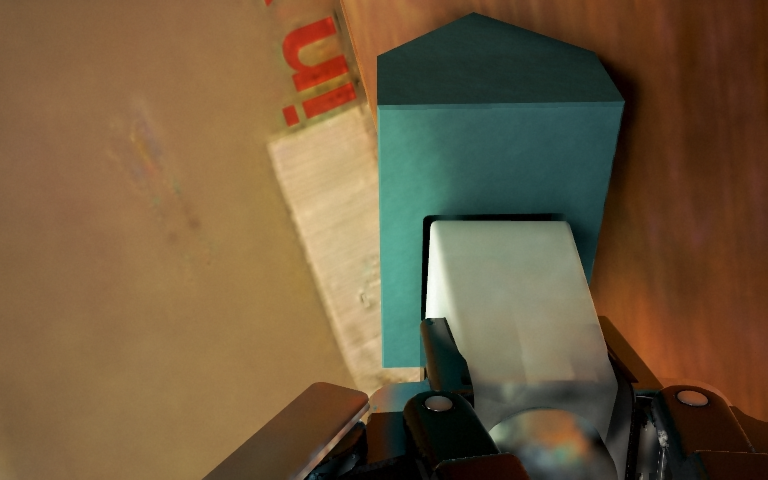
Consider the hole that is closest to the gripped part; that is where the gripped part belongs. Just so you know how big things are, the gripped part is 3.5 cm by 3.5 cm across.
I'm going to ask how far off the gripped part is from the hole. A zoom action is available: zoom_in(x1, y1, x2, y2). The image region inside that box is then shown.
zoom_in(150, 30, 600, 480)
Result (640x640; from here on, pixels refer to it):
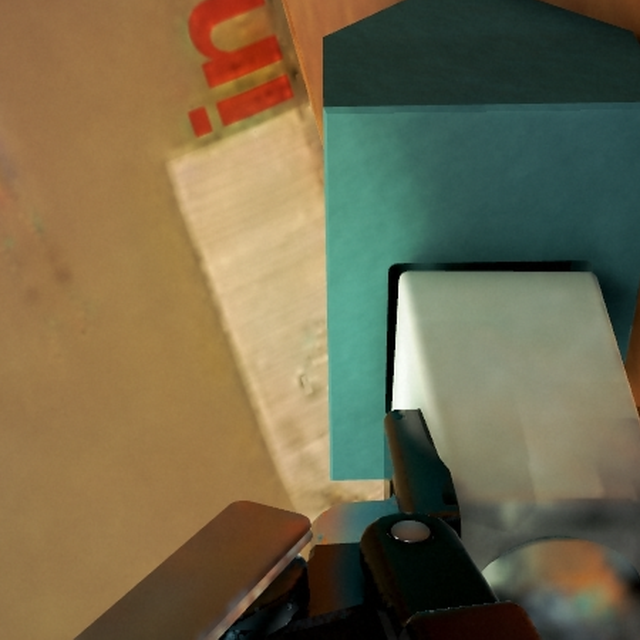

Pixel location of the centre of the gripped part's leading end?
[489, 350]

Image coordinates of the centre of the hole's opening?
[484, 342]

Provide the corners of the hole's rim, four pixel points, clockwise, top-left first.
[388, 263], [594, 260], [569, 414], [385, 416]

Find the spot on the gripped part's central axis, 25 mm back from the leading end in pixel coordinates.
[510, 436]

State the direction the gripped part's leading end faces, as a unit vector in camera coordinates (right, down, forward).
[-0.02, -0.52, 0.86]

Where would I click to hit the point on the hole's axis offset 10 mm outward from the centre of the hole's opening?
[491, 377]

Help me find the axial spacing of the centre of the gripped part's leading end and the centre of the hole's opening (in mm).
3

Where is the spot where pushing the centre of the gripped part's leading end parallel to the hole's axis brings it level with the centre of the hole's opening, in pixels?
[487, 341]

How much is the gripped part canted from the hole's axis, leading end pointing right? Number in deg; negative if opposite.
-1

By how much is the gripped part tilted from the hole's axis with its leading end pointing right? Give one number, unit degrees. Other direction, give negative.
-1

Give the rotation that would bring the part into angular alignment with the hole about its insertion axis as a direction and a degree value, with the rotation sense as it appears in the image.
anticlockwise 2 deg

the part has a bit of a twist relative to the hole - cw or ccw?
cw

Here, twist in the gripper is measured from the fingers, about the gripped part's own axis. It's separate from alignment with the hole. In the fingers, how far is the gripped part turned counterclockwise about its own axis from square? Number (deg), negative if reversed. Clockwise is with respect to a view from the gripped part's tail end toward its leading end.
-1

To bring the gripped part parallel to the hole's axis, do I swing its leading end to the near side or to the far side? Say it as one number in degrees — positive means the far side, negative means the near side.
-4

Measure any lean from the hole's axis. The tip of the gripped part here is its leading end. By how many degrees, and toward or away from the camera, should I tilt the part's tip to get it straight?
4 degrees, toward the camera.
